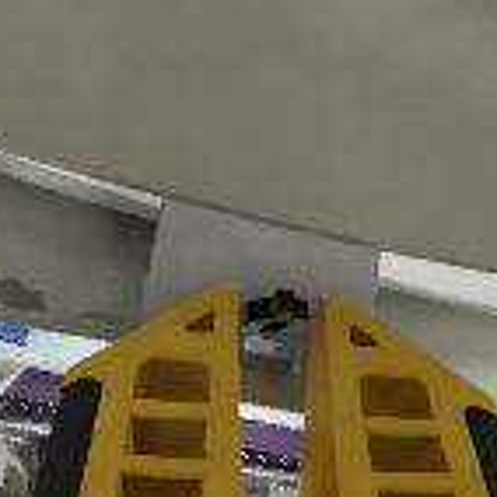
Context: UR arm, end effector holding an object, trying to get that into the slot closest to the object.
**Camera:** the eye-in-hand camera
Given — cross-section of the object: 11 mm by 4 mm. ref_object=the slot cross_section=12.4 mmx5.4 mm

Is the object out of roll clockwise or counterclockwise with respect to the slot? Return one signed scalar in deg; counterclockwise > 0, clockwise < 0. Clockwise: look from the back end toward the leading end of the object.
13
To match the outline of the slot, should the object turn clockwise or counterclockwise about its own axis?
clockwise
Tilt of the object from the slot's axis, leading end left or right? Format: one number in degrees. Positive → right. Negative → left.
0
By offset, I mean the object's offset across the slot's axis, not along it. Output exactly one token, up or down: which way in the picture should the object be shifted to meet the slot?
down
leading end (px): (263, 330)
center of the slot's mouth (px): (274, 355)
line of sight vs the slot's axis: 14°
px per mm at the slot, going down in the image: 4.9
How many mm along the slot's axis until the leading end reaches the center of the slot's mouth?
Can't tell exactly from nearly end-on: about 2 to 20 mm. A side view would settle it.
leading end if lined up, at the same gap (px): (281, 347)
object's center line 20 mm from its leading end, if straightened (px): (281, 306)
